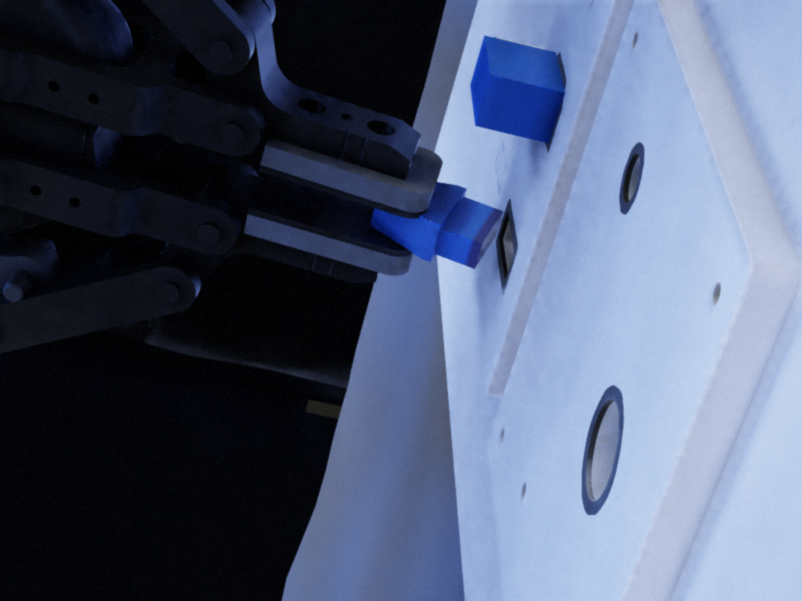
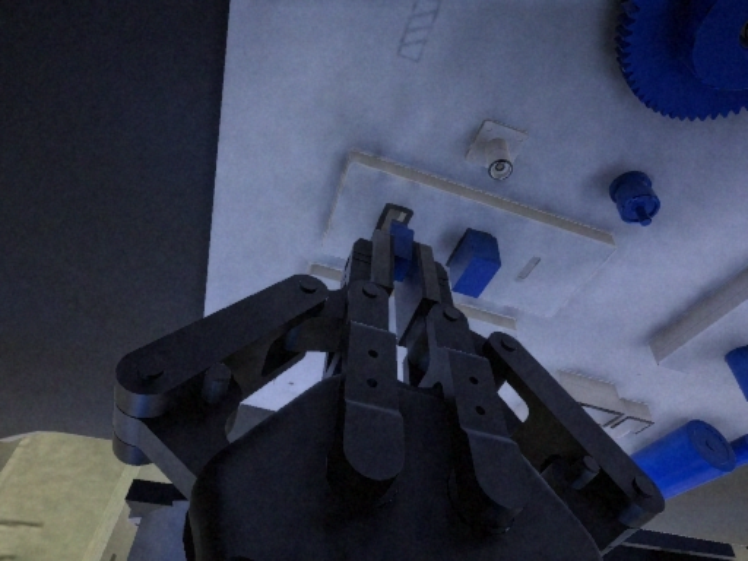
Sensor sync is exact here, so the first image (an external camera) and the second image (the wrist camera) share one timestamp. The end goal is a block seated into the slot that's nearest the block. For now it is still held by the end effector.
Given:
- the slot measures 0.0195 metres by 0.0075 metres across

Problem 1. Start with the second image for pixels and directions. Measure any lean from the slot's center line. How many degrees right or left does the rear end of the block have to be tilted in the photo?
4.7° left.

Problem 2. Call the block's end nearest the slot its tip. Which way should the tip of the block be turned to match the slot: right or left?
Right

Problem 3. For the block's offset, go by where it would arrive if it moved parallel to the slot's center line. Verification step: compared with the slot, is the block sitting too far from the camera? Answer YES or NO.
YES

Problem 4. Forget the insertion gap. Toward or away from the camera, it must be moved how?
Toward the camera

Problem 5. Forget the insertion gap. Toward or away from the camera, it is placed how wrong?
Too far away from the camera

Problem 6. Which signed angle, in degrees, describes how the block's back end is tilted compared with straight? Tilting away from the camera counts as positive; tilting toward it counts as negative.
-18.7°

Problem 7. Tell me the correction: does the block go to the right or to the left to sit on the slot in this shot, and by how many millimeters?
To the left, 1.0 millimeters

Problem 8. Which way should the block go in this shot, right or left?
It should go left.

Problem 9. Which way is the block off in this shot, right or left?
It's off to the right.
